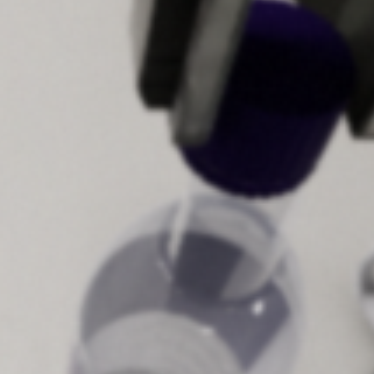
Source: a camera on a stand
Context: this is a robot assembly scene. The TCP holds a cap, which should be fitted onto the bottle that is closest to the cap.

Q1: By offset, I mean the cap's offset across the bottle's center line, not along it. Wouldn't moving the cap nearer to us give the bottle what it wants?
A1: Yes

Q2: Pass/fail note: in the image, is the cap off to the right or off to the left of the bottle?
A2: Off to the left
